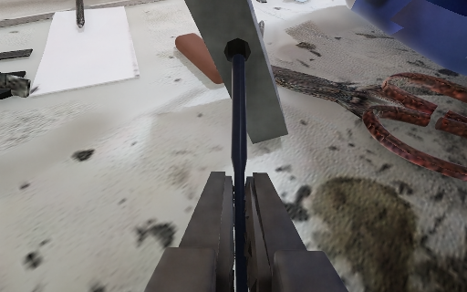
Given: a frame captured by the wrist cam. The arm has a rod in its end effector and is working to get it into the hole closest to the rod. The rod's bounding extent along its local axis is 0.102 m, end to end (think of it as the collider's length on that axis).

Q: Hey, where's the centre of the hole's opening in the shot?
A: (237, 51)

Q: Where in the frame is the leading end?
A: (238, 58)

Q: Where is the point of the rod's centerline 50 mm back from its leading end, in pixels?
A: (240, 169)

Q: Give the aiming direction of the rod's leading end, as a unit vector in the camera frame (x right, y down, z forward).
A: [0.00, -0.85, 0.52]

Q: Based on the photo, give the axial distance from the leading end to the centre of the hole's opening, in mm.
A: 6 mm

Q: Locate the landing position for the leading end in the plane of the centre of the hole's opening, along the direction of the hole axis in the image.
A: (238, 52)

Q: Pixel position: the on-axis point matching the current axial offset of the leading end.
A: (237, 57)

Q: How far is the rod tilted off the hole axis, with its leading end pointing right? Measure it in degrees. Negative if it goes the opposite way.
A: 1

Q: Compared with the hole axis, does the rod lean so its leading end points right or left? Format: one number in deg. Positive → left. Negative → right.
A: -1

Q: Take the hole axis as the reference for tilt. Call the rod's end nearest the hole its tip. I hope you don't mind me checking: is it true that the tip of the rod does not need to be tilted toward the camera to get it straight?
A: Yes

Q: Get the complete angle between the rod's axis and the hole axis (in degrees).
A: 13°
